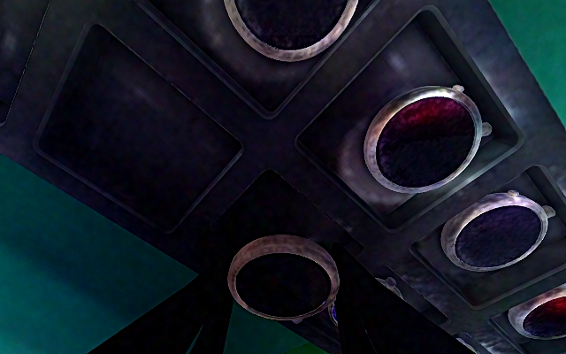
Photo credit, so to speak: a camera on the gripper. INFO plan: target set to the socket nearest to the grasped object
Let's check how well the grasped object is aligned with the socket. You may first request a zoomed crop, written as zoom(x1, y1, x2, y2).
zoom(110, 40, 410, 340)
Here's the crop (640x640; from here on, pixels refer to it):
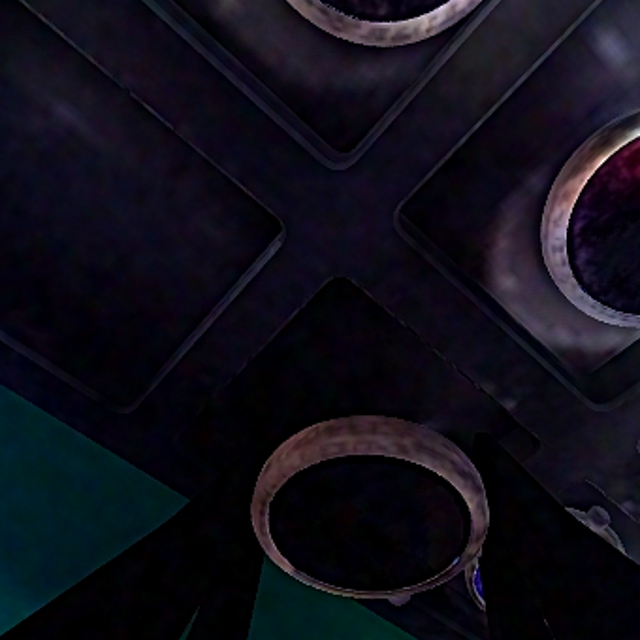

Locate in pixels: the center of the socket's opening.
(357, 447)

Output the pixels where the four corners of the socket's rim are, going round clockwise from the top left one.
(338, 268), (552, 449), (370, 574), (167, 445)

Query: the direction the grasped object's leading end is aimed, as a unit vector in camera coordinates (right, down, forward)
[0.03, -0.46, 0.89]

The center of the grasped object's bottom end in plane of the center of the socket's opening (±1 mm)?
No

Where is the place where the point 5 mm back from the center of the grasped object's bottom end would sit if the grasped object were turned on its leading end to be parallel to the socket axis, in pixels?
(369, 516)

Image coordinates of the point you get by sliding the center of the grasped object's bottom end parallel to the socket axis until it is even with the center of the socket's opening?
(372, 441)

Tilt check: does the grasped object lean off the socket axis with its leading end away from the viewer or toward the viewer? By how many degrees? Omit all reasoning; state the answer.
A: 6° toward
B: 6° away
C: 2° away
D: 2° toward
D

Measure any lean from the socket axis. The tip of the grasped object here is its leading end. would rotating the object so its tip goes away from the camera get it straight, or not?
yes

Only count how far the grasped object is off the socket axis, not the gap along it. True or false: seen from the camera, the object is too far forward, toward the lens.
True

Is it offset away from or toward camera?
Toward

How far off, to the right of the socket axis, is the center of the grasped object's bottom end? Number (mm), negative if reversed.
3

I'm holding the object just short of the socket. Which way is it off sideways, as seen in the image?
Right.
